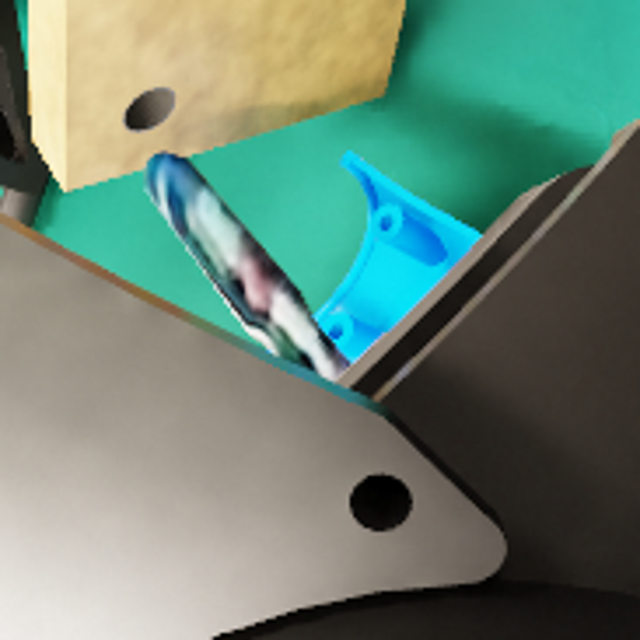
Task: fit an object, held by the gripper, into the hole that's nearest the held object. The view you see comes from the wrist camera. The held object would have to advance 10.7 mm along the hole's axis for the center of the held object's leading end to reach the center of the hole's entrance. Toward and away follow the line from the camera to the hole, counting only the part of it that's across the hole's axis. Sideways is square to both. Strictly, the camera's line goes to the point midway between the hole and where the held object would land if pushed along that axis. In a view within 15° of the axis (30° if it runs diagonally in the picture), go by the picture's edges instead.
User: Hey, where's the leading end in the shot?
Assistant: (156, 160)
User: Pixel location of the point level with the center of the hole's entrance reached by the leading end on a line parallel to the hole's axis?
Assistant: (136, 133)
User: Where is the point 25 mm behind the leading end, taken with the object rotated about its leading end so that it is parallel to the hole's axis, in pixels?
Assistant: (209, 231)
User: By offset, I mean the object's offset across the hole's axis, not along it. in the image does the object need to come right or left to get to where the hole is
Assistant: right
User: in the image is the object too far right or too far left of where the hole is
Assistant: too far left
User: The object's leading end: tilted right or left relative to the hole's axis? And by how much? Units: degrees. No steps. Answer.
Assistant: 1 deg left
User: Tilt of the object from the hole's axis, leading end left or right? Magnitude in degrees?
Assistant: 1 deg left
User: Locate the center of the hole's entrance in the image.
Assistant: (149, 110)
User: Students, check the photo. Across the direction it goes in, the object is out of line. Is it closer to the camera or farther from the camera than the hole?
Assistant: Farther
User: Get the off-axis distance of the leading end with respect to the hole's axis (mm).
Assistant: 6.9
